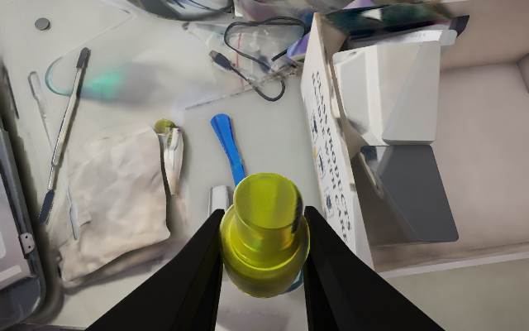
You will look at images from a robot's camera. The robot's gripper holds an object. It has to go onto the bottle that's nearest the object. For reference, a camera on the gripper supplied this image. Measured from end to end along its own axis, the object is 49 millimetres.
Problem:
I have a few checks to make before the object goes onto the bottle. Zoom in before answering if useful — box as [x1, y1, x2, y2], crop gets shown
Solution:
[160, 141, 350, 331]
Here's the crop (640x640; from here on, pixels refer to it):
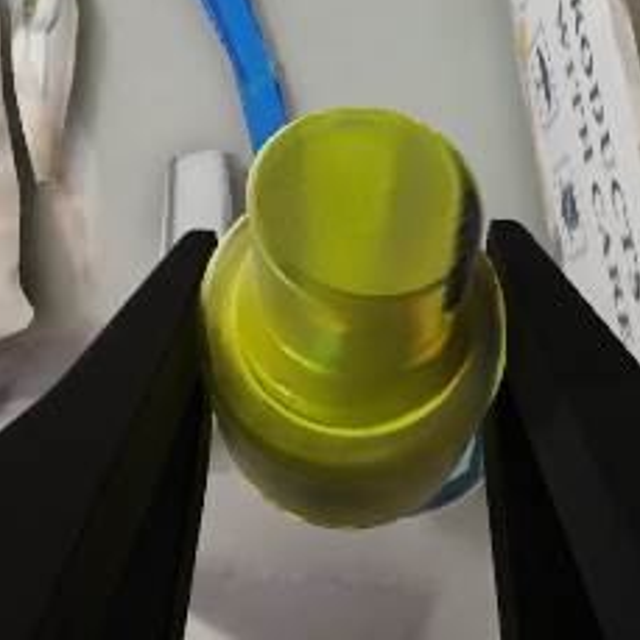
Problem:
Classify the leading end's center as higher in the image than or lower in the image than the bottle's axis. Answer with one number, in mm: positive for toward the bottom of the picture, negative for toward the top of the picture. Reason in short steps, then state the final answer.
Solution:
Leading end at (344,389), bottle at (404,418)
Gap along the axis ≈ 25.9 mm
Pushed straight on, it lands at (343,390)
Its miss has a component of 28.8 px toward the top of the picture
Scale that way ≈ 7.92 px/mm
Offset = 28.8 / 7.92 = 3.6 mm
So: -3.6
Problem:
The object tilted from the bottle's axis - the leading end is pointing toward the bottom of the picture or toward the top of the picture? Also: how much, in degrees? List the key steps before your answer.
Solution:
Leading end at (344,389)
30 mm back along its center line: (355,293)
If it were straight, that would be at (345,388)
The difference has a component of 95.7 px toward the top of the picture
At about 12.27 px/mm, that's 95.7 / 12.27 = 7.8 mm
Its tail end leans asin(7.8 / 30) = 15° that way, so its leading end points toward the bottom of the picture
So: down, 15 degrees
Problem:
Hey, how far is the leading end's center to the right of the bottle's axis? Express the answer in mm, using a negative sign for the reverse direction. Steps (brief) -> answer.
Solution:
Leading end at (344,389), bottle at (404,418)
Gap along the axis ≈ 25.9 mm
Pushed straight on, it lands at (343,390)
Its miss has a component of 61.0 px to the left
Scale that way ≈ 7.62 px/mm
Offset = 61.0 / 7.62 = 8.0 mm
So: -8.0
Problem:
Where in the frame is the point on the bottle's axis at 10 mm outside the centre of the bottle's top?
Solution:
(409,420)
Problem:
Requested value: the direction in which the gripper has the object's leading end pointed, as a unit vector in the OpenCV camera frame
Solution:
[-0.04, 0.52, 0.86]
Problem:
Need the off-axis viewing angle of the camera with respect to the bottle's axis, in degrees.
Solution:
4 degrees
